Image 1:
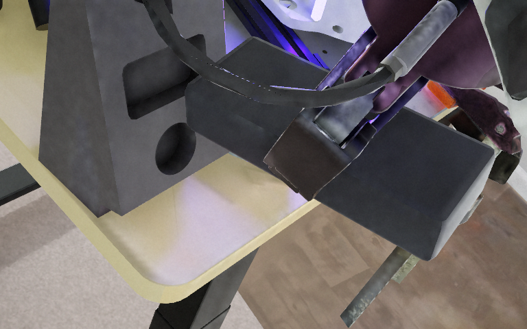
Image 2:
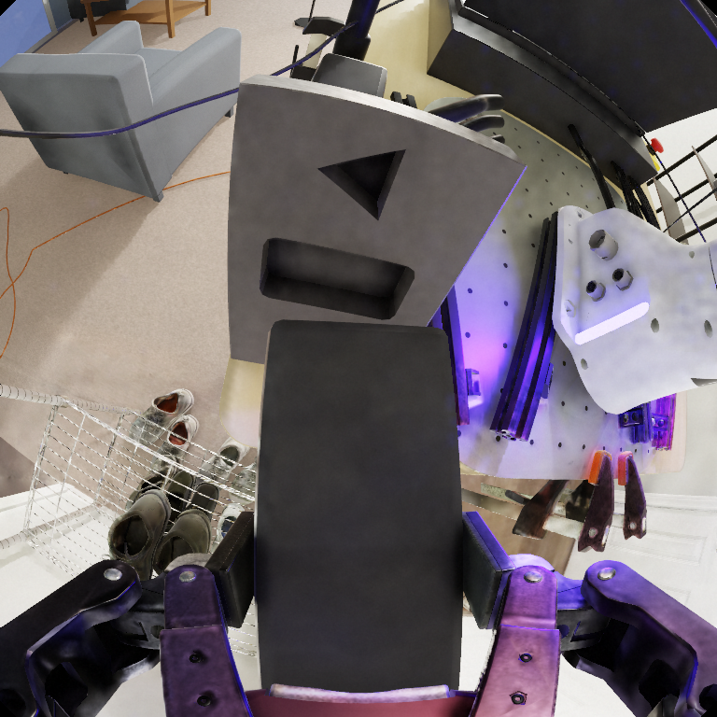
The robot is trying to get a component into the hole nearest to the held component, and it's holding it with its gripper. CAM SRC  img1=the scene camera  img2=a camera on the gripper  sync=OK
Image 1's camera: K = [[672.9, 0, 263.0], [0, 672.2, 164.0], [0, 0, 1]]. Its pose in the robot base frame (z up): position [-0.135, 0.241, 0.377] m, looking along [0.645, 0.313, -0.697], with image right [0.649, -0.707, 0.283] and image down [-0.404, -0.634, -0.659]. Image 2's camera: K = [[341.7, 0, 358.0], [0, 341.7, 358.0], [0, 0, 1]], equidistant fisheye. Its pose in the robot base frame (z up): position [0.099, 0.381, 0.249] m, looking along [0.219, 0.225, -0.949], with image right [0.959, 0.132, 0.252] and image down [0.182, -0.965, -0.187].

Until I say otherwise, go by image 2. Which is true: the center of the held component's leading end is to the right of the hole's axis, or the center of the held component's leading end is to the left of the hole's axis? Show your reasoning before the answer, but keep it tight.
Leading end at [357, 339], hole at [334, 282]
Gap along the axis ≈ 32.6 mm
Pushed straight in, it lands at [358, 282]
Its miss has a component of 24.5 px right
Scale that way ≈ 2.22 px/mm
Offset = 24.5 / 2.22 = 11.0 mm
Answer: Right
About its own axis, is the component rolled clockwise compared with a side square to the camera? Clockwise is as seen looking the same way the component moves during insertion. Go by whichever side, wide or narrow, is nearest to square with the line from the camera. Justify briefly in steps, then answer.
Across its leading end, its midline runs from [277, 335] to [433, 342]
Square to the camera, that would run from [278, 339] to [435, 339]
So it's rolled about 6° clockwise
Answer: Yes
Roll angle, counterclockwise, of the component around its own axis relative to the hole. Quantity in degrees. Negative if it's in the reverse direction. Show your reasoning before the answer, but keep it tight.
Across its leading end, its midline runs from [277, 335] to [433, 342]
Matched to the hole, that would run from [276, 329] to [429, 348]
So it's rolled about 9° counterclockwise
Answer: +9
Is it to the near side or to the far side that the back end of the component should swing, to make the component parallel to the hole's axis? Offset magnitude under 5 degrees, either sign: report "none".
Near side
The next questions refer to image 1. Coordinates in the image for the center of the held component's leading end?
[218, 79]
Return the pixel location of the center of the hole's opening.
[168, 75]
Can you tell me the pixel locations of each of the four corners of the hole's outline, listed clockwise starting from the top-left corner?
[120, 66], [204, 31], [208, 84], [129, 122]
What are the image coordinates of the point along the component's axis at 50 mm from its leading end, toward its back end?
[287, 114]
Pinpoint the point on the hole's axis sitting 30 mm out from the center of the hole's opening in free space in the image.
[202, 88]
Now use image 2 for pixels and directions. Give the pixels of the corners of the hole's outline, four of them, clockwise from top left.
[264, 235], [419, 269], [391, 321], [258, 296]
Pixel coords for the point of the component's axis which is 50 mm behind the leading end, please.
[357, 470]
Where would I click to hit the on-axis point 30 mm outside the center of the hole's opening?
[329, 333]
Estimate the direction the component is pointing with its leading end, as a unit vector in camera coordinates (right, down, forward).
[0.00, -0.92, 0.40]
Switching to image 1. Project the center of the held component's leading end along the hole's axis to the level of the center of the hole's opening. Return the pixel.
[180, 66]
